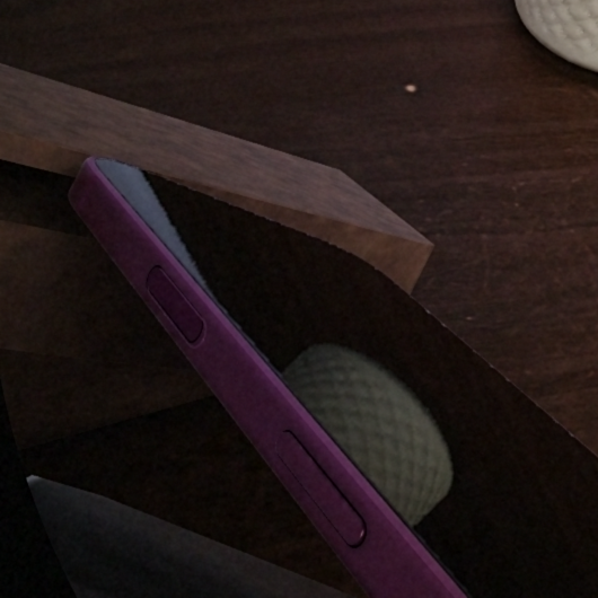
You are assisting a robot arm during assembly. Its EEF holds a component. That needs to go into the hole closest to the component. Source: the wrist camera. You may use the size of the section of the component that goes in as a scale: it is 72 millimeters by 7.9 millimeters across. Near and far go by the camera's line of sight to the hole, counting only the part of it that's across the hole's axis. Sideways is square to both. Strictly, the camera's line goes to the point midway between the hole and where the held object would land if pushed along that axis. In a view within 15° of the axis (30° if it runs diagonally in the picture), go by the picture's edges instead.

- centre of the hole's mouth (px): [166, 227]
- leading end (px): [226, 221]
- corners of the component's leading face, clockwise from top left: [104, 152], [342, 246], [325, 276], [84, 190]
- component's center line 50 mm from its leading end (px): [356, 350]
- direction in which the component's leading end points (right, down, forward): [-0.56, -0.45, 0.69]
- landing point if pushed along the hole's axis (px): [200, 194]
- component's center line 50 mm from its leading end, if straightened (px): [357, 354]
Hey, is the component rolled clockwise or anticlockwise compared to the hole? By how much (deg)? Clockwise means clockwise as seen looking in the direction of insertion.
clockwise, 6 degrees
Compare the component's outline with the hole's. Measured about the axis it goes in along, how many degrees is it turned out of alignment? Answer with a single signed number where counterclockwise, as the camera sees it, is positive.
-6 degrees
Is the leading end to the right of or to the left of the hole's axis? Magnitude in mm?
right, 9.6 mm
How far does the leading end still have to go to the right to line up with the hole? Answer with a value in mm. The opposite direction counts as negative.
-9.6
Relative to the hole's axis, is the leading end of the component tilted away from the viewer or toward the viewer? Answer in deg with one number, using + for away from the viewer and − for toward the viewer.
+1
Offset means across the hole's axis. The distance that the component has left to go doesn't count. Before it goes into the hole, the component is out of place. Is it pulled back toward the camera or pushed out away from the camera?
Pulled back
